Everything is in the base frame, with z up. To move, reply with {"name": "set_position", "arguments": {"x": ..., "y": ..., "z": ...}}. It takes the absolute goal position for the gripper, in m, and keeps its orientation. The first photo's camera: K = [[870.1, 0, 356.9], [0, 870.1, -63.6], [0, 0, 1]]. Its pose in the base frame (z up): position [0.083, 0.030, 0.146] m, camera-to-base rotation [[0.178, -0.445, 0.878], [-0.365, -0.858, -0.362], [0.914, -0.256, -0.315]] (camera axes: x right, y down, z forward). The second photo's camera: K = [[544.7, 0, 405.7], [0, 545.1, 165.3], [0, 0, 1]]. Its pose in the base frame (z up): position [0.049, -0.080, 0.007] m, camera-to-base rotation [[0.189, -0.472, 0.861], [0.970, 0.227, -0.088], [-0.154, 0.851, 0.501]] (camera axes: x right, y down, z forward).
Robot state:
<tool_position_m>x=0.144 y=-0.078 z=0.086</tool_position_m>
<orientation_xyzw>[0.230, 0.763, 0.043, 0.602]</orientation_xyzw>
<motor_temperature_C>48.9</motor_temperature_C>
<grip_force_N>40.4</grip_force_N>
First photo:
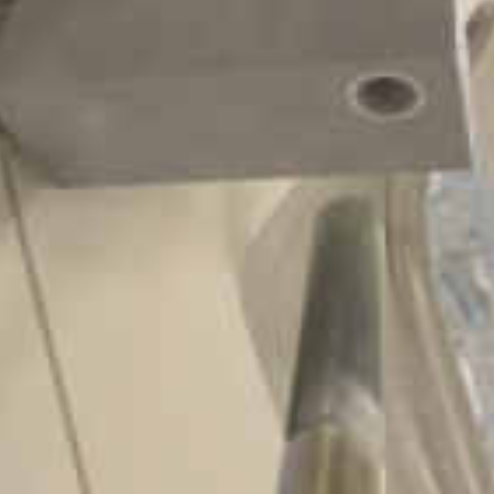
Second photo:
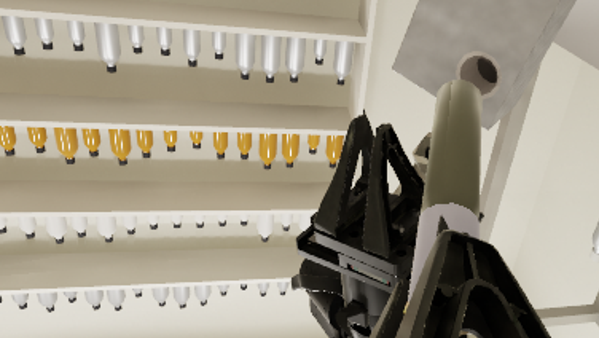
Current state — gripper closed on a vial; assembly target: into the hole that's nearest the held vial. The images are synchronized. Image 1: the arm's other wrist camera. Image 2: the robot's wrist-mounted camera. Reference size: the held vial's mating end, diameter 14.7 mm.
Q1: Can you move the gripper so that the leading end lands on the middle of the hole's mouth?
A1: {"name": "set_position", "arguments": {"x": 0.180, "y": -0.073, "z": 0.090}}
